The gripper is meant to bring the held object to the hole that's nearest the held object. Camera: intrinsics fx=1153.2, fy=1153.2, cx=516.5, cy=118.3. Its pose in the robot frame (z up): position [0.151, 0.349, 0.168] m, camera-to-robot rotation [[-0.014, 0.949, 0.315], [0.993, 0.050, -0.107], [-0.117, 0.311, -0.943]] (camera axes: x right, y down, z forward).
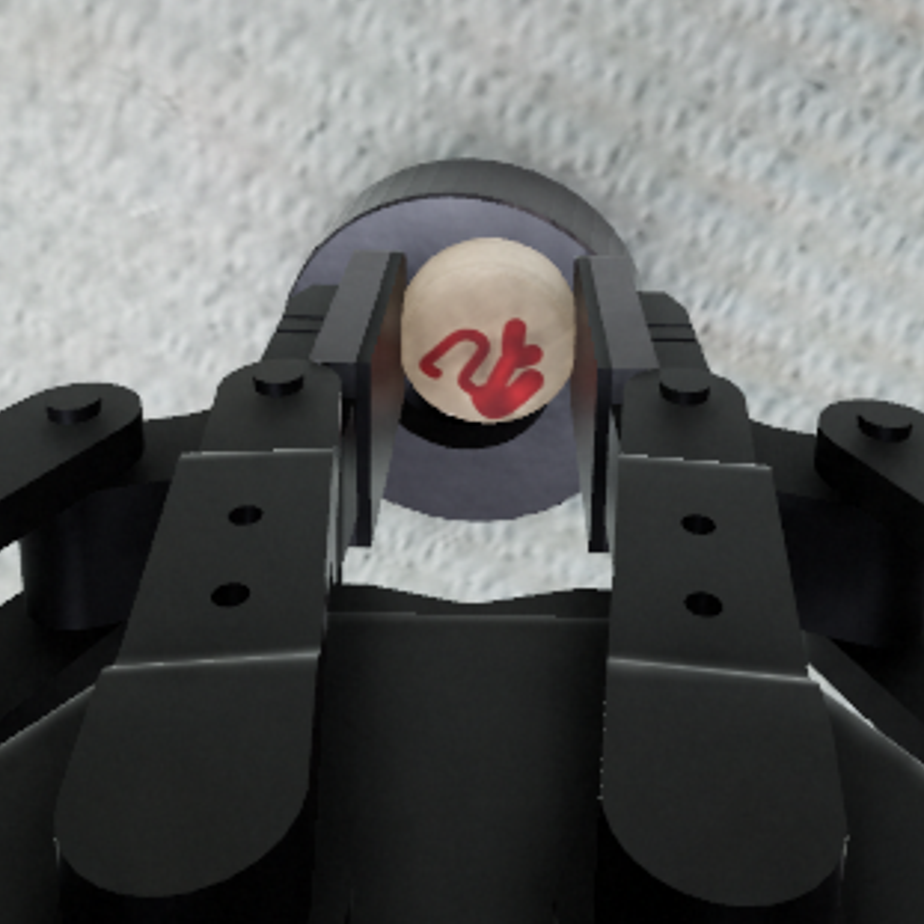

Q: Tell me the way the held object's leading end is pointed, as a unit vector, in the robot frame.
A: [-0.02, -0.11, -0.99]
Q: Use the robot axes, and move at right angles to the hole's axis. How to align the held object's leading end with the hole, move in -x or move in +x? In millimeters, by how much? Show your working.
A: Move right ≈ -1.7 mm, along [0.26, 0.97, 0.00]
Move away from the camera ≈ 14.9 mm, along [0.97, -0.26, 0.00]
x: -1.7 × 0.26 + 14.9 × 0.97 = 14.0 mm
Answer: 14.0 mm +x
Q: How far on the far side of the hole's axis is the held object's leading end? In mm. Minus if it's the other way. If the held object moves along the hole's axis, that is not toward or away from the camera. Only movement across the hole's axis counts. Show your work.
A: Leading end at (489, 310), hole at (460, 367)
Gap along the axis ≈ 7.4 mm
Pushed straight in, it lands at (496, 287)
Its miss has a component of 87.3 px towards the camera
Scale that way ≈ 5.87 px/mm
Offset = 87.3 / 5.87 = 14.9 mm
Answer: -14.9
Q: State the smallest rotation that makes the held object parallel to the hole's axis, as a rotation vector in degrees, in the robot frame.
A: [7, -1, 0]
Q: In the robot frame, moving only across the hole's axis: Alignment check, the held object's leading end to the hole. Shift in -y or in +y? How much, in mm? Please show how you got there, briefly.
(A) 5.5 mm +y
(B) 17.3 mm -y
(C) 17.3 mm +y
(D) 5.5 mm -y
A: Move right ≈ -1.7 mm, along [0.26, 0.97, 0.00]
Move away from the camera ≈ 14.9 mm, along [0.97, -0.26, 0.00]
y: -1.7 × 0.97 + 14.9 × -0.26 = -5.5 mm
Answer: D
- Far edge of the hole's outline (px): (436, 444)
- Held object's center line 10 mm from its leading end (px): (487, 347)
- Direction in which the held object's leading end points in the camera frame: [0.00, -0.33, 0.94]
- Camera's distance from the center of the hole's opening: 18.0 cm
